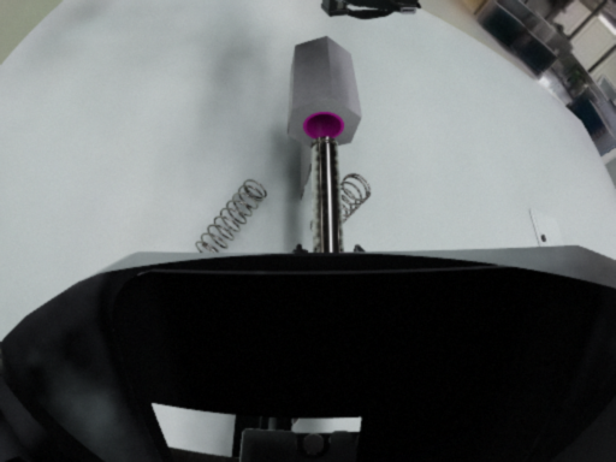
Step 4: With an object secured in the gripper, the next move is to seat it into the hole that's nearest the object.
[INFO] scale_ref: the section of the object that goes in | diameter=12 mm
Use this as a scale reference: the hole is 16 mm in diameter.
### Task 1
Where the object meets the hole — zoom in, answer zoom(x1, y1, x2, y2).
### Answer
zoom(240, 50, 400, 210)
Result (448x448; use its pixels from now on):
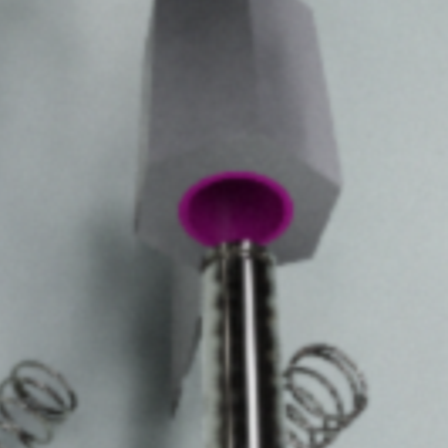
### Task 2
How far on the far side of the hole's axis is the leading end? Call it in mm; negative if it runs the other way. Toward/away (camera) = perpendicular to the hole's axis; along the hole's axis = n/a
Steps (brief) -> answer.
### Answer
Leading end at (237, 260), hole at (235, 212)
Gap along the axis ≈ 7.2 mm
Pushed straight in, it lands at (236, 228)
Its miss has a component of 15.6 px away from the camera
Scale that way ≈ 4.13 px/mm
Offset = 15.6 / 4.13 = 3.8 mm
Final answer: 3.8
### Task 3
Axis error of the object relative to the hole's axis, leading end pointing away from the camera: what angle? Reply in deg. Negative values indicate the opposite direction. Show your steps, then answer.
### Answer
If it were straight, the object would be seen about 49° from end-on
It's seen about 53° from end-on
Its tail end leans 53 - 49 = 4° away from the camera, so its leading end points towards the camera
Final answer: -4
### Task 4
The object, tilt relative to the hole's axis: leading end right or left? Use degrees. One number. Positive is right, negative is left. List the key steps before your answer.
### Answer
Leading end at (237, 260)
30 mm back along its center line: (244, 426)
If it were straight, that would be at (244, 418)
The difference has a component of 0.1 px left
At about 6.92 px/mm, that's 0.1 / 6.92 = 0.0 mm
Its tail end leans asin(0.0 / 30) = 0° that way
Final answer: 0
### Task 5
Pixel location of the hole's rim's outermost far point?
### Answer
(237, 245)
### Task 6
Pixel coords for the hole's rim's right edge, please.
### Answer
(285, 211)
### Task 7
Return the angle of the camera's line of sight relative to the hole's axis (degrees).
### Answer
46 deg
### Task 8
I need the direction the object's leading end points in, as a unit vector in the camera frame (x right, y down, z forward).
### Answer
[-0.01, -0.93, 0.36]
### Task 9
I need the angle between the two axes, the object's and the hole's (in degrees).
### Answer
4 deg
